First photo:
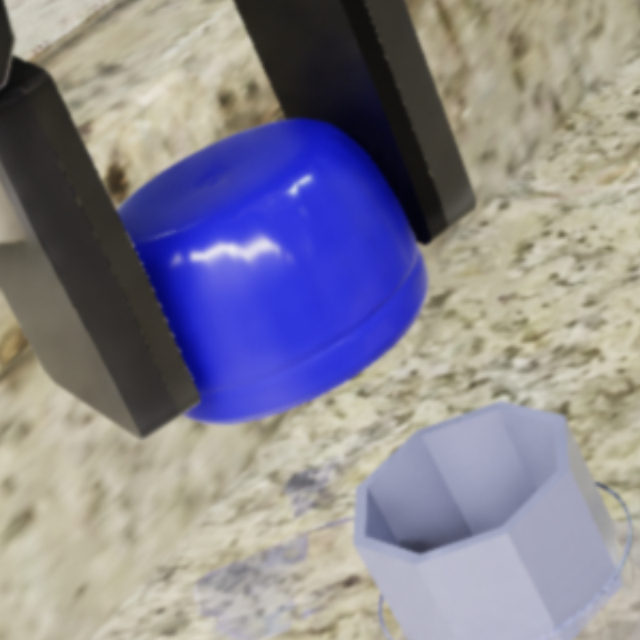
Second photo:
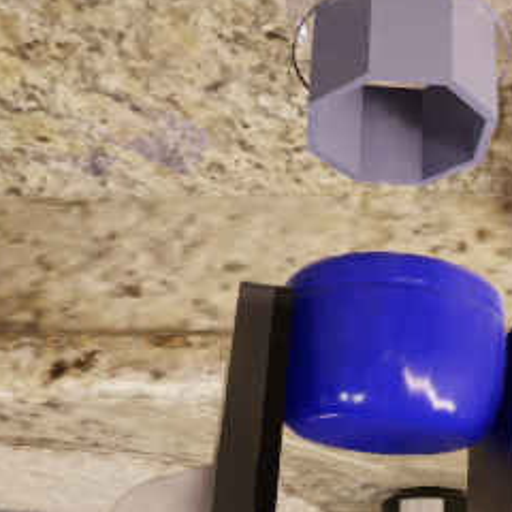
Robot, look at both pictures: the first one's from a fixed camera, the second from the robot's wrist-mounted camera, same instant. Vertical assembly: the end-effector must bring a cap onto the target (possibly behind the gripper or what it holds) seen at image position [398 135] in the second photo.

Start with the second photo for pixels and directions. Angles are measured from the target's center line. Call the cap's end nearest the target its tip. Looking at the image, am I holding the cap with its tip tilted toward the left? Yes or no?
No
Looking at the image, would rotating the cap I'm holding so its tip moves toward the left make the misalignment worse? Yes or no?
No
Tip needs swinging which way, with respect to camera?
Away from the camera.
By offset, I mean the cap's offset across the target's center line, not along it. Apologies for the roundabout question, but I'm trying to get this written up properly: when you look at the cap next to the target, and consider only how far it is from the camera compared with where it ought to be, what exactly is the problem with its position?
It's too far from the camera
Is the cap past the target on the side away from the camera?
Yes
